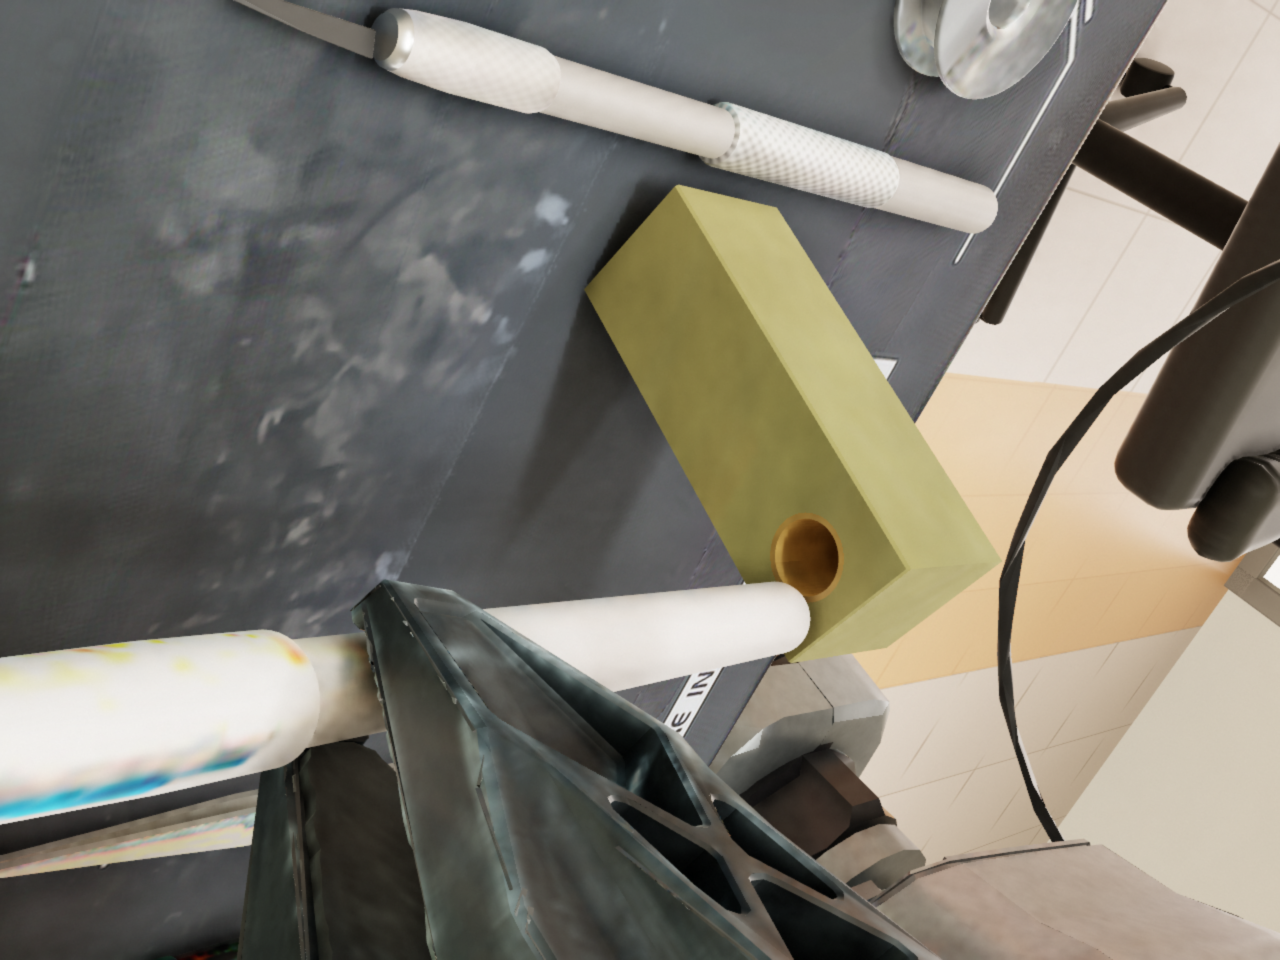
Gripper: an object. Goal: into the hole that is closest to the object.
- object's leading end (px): (776, 617)
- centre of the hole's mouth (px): (806, 557)
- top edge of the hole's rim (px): (802, 518)
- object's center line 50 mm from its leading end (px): (572, 650)
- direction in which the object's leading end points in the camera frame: [0.43, 0.03, 0.90]
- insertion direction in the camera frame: [0.67, 0.00, 0.74]
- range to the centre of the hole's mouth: 16.8 cm
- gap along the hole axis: 2.2 mm
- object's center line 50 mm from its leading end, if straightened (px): (444, 656)
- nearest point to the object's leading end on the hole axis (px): (794, 558)
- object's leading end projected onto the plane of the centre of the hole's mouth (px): (788, 616)
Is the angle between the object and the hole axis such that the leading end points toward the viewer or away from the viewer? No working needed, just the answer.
away
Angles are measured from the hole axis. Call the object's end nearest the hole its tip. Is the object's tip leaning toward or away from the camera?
It's leaning away from the camera.
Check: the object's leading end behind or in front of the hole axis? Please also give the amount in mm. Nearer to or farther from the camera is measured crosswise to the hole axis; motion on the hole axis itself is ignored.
behind, 3.5 mm
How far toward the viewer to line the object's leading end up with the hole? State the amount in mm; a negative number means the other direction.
+3.5
